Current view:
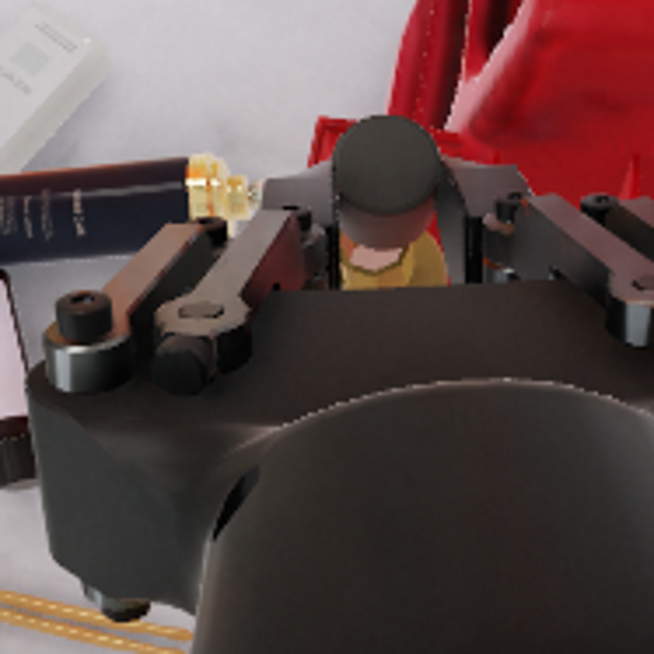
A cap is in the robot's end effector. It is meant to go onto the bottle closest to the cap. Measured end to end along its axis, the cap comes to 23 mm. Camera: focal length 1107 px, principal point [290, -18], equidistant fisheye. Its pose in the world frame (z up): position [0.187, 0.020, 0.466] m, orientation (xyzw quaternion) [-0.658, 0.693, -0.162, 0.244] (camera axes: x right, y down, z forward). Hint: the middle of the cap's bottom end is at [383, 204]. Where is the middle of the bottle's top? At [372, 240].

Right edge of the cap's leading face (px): [434, 197]
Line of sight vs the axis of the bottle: 20°
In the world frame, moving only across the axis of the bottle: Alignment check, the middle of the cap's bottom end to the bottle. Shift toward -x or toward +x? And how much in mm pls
-x, 4.2 mm
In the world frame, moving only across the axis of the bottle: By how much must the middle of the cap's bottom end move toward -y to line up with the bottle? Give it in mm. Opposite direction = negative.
-3.2
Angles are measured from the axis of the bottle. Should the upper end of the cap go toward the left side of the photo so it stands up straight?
Yes
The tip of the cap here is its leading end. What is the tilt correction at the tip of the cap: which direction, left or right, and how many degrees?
Right, 4°
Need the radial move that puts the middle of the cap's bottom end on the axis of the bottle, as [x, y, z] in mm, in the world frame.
[-4.2, 3.2, 0.0]
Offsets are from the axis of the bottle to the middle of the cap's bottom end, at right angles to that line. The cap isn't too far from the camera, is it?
Yes, it is.
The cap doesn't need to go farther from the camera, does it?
No, it doesn't.
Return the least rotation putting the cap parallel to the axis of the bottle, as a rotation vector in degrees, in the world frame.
[-4, 1, 0]
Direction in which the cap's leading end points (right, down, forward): [0.05, 0.53, 0.84]
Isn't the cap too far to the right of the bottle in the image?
Yes
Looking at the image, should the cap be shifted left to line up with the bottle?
Yes
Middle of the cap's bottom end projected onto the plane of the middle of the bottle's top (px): [385, 221]
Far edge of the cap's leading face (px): [376, 157]
